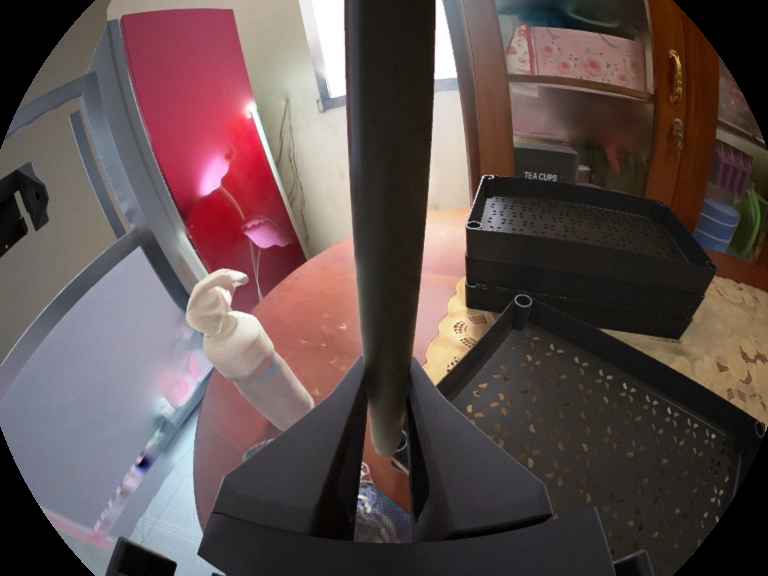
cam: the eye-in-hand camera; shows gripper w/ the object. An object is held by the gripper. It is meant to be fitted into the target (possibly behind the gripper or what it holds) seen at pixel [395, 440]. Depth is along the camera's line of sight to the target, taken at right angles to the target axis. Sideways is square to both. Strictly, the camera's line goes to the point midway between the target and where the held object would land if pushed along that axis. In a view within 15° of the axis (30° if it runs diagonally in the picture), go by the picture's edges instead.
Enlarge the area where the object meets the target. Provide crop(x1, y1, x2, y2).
crop(330, 410, 430, 510)
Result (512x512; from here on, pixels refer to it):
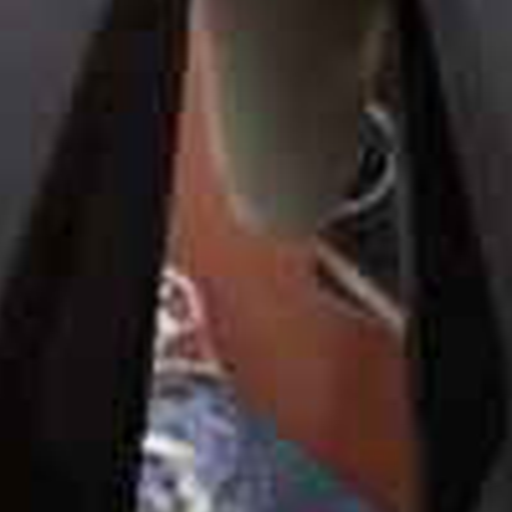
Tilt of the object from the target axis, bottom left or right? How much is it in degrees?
left, 8.6 degrees
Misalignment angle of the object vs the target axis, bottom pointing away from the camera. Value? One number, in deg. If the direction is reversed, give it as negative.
3.9
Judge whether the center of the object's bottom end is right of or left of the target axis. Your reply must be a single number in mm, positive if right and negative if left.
-7.4
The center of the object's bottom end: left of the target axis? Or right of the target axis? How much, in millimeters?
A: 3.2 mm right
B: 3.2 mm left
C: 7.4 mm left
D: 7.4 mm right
C
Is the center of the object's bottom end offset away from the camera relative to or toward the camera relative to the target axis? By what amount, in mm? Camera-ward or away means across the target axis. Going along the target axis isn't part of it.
toward, 5.2 mm
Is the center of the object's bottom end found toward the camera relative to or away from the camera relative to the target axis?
toward
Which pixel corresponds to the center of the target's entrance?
[333, 154]
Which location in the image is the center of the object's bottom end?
[287, 193]
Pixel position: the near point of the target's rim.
[355, 199]
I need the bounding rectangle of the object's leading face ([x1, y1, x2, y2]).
[231, 144, 342, 243]
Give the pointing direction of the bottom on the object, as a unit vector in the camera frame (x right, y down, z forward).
[0.00, 0.77, 0.63]
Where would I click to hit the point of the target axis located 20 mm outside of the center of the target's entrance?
[311, 98]
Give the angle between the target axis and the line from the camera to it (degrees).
21.4 degrees
